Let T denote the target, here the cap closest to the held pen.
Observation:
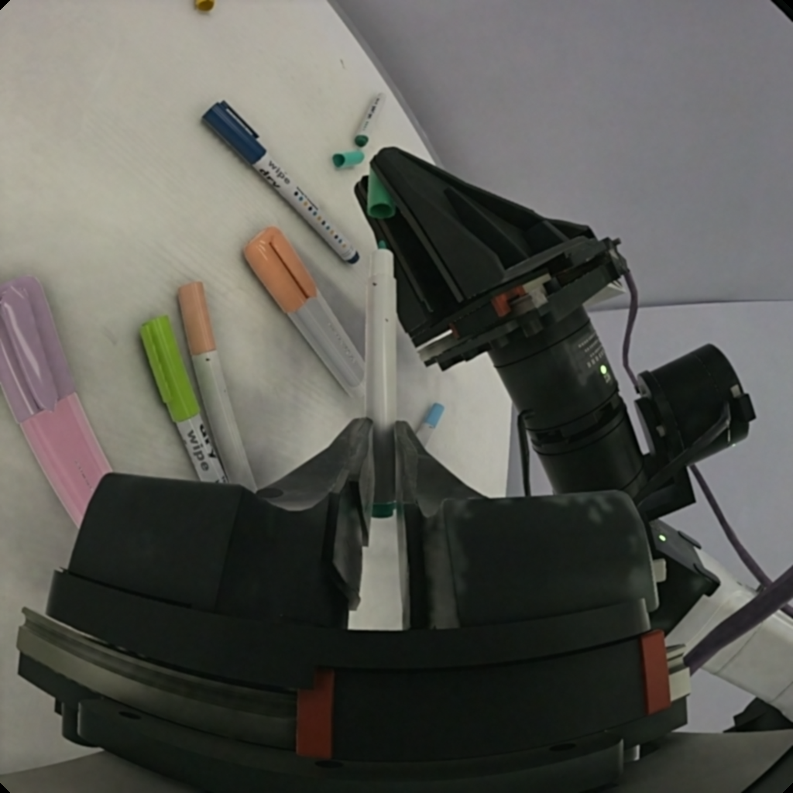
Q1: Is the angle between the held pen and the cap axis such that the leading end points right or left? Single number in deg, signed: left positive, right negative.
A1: -0.2
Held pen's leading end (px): (381, 241)
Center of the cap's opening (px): (381, 210)
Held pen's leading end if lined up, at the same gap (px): (381, 236)
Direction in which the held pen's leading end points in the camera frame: [0.00, -0.99, 0.11]
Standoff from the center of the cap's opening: 14.3 mm
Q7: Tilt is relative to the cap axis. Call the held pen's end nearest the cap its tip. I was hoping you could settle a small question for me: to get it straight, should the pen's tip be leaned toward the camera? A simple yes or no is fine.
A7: No
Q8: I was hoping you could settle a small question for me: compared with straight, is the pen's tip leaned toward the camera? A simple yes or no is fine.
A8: Yes
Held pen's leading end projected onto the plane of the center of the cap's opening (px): (382, 215)
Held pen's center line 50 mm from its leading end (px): (380, 355)
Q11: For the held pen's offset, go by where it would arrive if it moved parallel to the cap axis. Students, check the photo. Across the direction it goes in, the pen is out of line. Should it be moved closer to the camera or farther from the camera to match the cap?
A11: Closer
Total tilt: 5.3°
